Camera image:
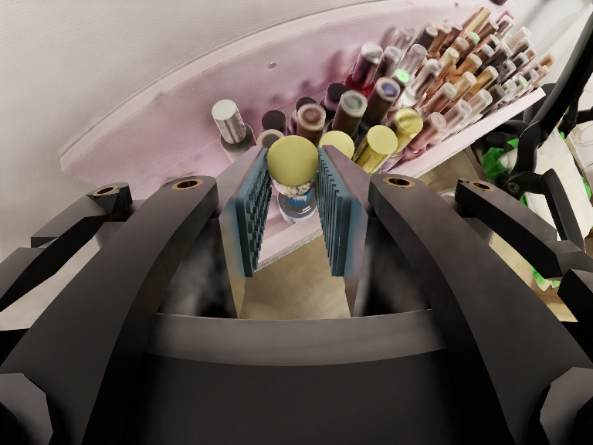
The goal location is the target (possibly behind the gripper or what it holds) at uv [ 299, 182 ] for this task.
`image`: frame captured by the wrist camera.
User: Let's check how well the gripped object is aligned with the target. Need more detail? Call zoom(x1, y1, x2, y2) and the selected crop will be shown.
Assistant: zoom(240, 130, 340, 230)
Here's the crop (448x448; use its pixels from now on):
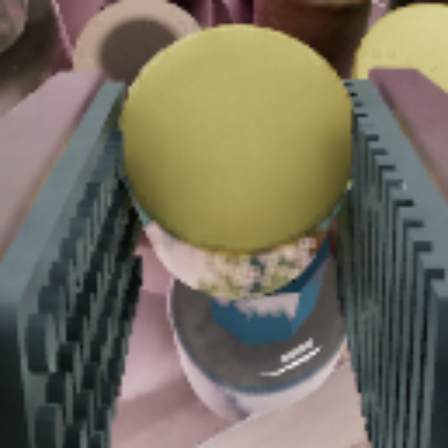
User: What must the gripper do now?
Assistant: Tilt the gripped object's tail end 7.1° farther from the camera, pivoting on its leading end. Move the gripped object 3.6 mm right. Then guide it straight on.
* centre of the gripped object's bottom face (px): [236, 208]
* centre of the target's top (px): [265, 236]
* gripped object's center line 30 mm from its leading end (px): [238, 148]
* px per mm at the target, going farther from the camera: 7.7
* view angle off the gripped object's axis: 10.3°
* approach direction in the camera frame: [-0.01, 0.13, 0.99]
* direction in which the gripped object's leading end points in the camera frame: [-0.02, 0.00, 1.00]
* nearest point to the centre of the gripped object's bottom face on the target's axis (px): [267, 210]
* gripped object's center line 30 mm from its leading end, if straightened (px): [235, 109]
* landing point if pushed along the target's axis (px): [236, 235]
